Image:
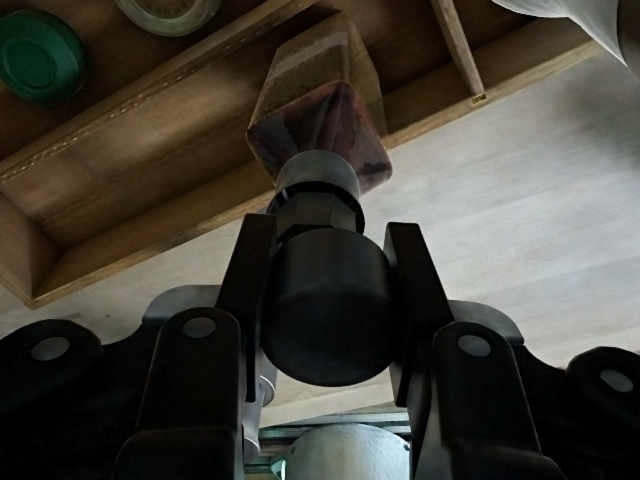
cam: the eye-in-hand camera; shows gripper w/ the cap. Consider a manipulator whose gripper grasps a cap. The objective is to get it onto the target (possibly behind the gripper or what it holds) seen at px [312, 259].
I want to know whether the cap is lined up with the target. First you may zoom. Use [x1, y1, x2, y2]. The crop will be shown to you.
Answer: [200, 150, 430, 380]
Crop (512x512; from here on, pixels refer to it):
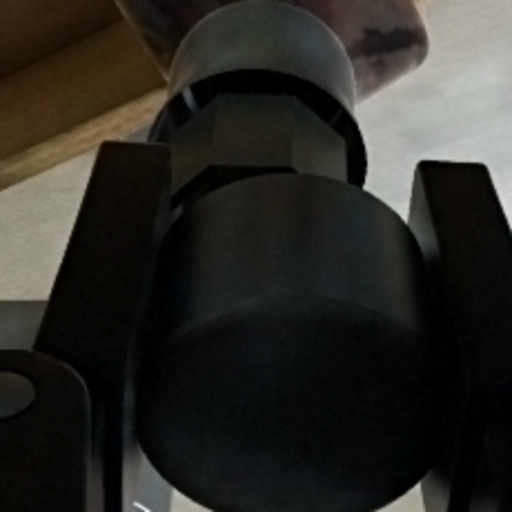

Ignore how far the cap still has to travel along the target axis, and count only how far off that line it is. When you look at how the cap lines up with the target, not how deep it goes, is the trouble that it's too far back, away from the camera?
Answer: No

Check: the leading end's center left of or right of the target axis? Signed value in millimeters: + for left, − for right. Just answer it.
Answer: -4.2

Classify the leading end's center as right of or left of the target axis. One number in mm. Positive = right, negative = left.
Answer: 4.2

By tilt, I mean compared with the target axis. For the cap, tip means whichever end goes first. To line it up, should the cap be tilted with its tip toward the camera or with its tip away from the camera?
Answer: Tilt it 2° with its tip toward the camera.

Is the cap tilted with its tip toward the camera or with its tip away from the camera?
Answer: It's tilted 2° with its tip away from the camera.

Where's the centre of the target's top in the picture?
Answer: (251, 243)

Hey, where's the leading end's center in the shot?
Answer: (290, 287)

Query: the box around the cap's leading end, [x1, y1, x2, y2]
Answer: [152, 172, 427, 387]

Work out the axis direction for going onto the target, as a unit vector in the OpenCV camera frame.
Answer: [0.04, -0.60, 0.80]

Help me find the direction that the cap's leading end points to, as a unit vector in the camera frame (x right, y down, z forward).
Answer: [0.02, -0.57, 0.82]

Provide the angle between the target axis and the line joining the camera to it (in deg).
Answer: 39 degrees

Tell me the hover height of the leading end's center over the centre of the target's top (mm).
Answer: 12.8 mm

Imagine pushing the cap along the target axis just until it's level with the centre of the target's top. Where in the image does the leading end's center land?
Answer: (293, 207)
